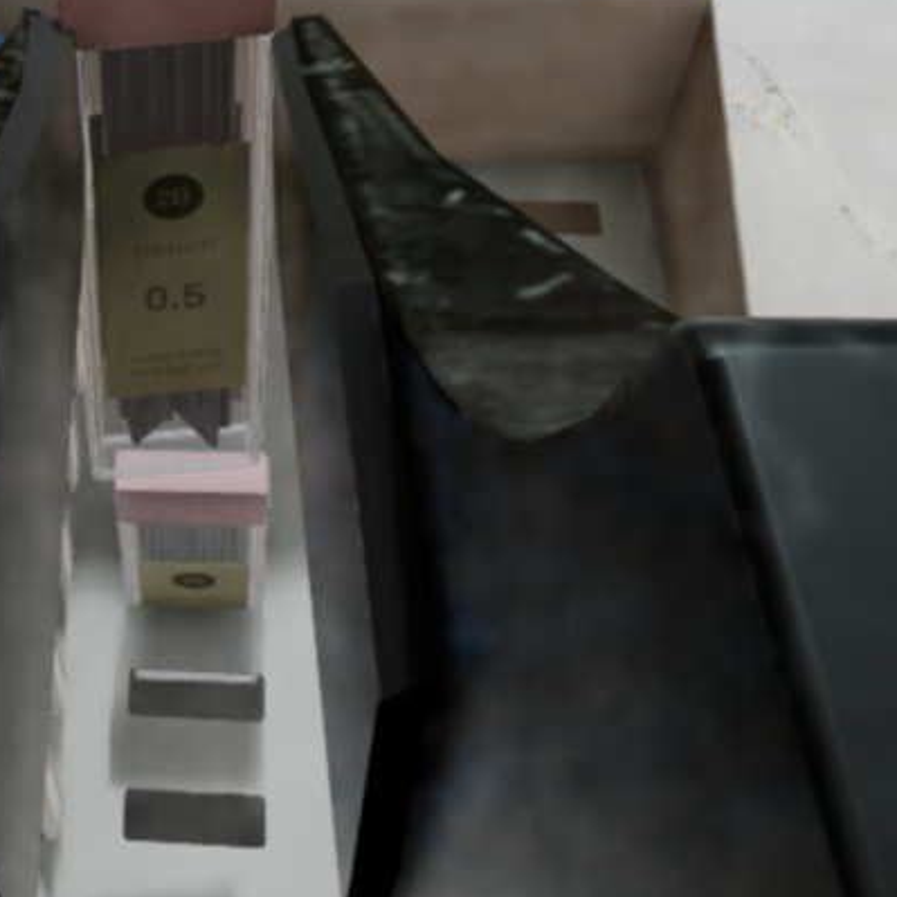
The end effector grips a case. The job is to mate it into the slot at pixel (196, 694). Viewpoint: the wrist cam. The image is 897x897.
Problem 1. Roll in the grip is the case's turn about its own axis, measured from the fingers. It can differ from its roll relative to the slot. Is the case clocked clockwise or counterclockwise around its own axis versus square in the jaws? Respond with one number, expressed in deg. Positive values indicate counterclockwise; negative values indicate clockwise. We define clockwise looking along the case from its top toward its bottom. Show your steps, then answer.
Across its bottom, its midline runs from [91, 461] to [258, 445]
Square in the fingers, that would run from [90, 452] to [259, 453]
So it's rolled about 7° counterclockwise
=> 7

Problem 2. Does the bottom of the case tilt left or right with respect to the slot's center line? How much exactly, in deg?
1 deg left

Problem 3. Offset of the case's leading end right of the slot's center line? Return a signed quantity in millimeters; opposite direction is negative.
-1.5

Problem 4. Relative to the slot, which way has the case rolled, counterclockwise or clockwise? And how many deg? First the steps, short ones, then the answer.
Across its bottom, its midline runs from [91, 461] to [258, 445]
Matched to the slot, that would run from [90, 449] to [259, 456]
So it's rolled about 9° counterclockwise
=> 9 deg counterclockwise

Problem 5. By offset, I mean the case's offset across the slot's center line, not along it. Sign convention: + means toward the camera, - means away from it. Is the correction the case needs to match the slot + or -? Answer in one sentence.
The correction is +.

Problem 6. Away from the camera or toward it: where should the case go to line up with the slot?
Toward it

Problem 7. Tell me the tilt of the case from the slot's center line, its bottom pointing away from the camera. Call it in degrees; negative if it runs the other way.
-12

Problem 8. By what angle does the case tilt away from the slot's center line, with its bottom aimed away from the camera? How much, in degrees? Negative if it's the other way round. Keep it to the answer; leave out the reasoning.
-12
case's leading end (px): [174, 453]
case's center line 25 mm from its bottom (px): [171, 303]
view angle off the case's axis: 33 deg
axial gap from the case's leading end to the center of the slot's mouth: 59.4 mm
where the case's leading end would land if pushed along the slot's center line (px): [182, 631]
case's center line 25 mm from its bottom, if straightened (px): [170, 350]
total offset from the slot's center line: 7.8 mm
